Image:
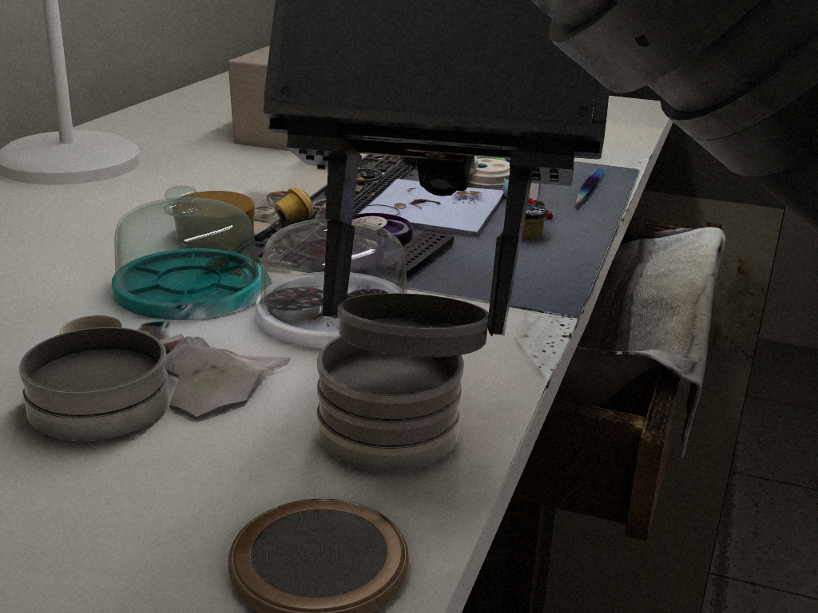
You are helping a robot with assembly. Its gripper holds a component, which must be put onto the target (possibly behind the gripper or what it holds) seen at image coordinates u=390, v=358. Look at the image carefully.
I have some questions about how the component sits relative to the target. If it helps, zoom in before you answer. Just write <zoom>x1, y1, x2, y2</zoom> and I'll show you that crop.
<zoom>230, 210, 600, 580</zoom>
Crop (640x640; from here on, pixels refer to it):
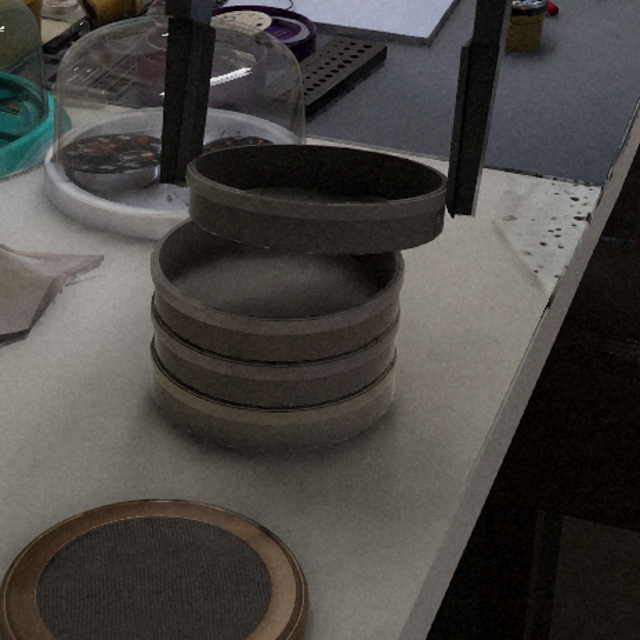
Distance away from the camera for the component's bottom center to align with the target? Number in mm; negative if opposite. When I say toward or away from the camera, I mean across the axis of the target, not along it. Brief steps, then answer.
Bottom at (315, 220), target at (278, 257)
Gap along the axis ≈ 16.5 mm
Pushed straight on, it lands at (313, 275)
Its miss has a component of 17.2 px towards the camera
Scale that way ≈ 1.78 px/mm
Offset = 17.2 / 1.78 = 9.7 mm
Answer: 9.7
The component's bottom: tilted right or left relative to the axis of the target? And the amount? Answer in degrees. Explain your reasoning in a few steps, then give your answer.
Bottom at (315, 220)
10 mm back along its center line: (318, 182)
If it were straight, that would be at (317, 185)
The difference has a component of 1.1 px right
At about 3.86 px/mm, that's 1.1 / 3.86 = 0.3 mm
Its upper end leans asin(0.3 / 10) = 2° that way, so its bottom points left
Answer: 2° left
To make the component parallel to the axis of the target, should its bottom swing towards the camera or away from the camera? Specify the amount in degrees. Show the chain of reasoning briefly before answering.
If it were straight, the component would be seen about 63° from end-on
It's seen about 76° from end-on
Its upper end leans 76 - 63 = 13° away from the camera, so its bottom points towards the camera
Answer: 13° away
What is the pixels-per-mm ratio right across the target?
3.7
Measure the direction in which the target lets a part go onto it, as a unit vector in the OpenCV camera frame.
[-0.03, 0.91, 0.42]
